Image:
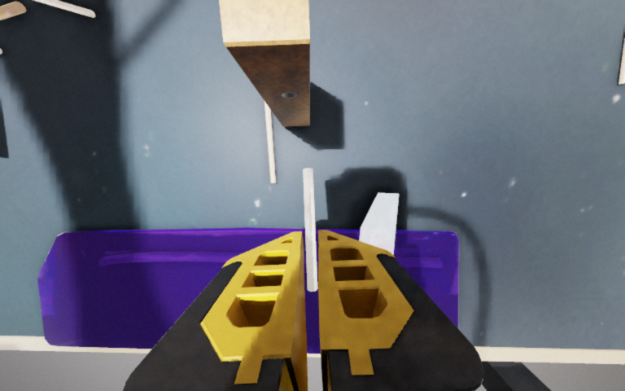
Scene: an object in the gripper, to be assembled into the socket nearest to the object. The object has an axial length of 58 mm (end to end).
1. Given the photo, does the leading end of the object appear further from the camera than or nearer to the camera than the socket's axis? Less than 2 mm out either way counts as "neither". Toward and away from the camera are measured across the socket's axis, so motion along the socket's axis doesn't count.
further
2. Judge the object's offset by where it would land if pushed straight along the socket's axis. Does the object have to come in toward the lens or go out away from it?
in
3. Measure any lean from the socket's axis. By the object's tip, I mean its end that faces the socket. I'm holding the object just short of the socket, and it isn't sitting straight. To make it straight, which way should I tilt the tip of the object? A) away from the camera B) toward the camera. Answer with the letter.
B
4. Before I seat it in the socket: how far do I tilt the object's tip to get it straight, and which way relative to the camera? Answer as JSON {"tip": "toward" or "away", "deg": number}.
{"tip": "toward", "deg": 13}
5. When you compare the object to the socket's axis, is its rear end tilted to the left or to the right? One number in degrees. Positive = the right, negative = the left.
-1
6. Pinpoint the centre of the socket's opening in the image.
[288, 95]
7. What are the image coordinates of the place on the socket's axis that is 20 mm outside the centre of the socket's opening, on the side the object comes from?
[291, 144]
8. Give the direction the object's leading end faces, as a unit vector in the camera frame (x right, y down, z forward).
[-0.04, -1.00, 0.07]
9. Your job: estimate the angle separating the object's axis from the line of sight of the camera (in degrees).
78°
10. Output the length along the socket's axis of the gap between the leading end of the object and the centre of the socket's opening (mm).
31 mm
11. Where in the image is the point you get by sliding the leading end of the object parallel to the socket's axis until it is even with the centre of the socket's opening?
[304, 101]
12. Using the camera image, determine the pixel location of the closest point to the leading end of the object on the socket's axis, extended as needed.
[293, 170]
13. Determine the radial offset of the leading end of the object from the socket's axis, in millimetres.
11 mm
